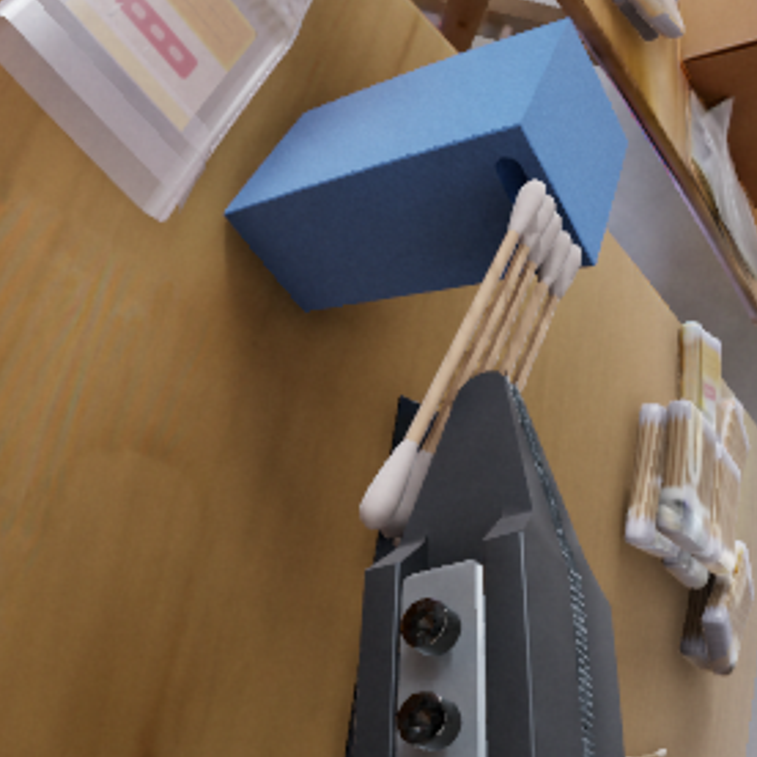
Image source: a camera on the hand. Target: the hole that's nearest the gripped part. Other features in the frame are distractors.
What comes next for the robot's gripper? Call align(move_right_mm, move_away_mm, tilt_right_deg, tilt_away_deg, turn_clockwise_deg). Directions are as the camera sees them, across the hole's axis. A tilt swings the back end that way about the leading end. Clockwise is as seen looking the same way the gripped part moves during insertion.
align(-6.5, 3.0, 3, -3, 0)
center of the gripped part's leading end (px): (556, 216)
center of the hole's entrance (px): (525, 202)
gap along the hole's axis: 0.40 cm
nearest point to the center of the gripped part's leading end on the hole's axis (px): (520, 215)
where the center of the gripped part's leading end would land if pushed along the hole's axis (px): (560, 202)
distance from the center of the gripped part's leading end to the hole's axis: 0.71 cm
